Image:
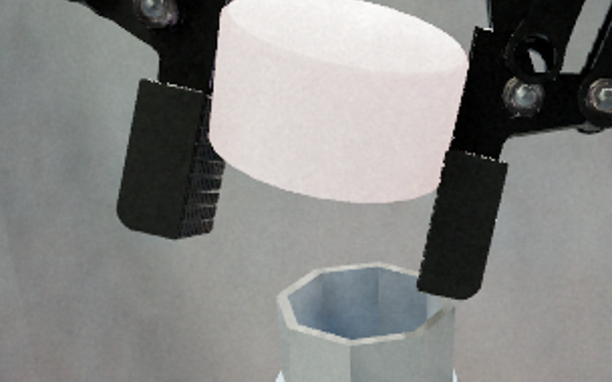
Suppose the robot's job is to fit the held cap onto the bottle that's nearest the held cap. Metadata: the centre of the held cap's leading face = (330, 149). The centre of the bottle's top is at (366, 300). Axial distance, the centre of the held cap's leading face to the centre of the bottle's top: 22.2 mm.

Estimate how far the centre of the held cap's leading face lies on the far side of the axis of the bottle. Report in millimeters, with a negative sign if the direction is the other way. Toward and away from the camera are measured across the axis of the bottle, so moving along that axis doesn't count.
-0.1

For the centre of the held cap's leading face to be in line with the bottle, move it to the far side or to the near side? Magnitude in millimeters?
far side, 0.1 mm

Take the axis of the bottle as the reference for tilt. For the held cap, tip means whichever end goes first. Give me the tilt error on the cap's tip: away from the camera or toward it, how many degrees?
Away from the camera, 2°

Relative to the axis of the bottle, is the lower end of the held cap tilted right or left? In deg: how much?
left, 10°

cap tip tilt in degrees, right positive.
-10

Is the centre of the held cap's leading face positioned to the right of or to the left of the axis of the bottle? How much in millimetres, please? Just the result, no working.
left, 4.0 mm

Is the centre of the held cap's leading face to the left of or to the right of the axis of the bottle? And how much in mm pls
left, 4.0 mm

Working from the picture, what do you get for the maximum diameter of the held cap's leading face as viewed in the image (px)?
240 px

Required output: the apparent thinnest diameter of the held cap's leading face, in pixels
90 px

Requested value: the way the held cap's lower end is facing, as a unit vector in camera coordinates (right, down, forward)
[-0.24, 0.85, 0.47]

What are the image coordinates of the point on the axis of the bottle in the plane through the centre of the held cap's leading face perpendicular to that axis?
(362, 149)

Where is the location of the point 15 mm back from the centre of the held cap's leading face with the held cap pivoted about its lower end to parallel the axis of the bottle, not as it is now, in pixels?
(326, 33)

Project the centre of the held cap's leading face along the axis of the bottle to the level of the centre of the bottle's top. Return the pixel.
(336, 301)
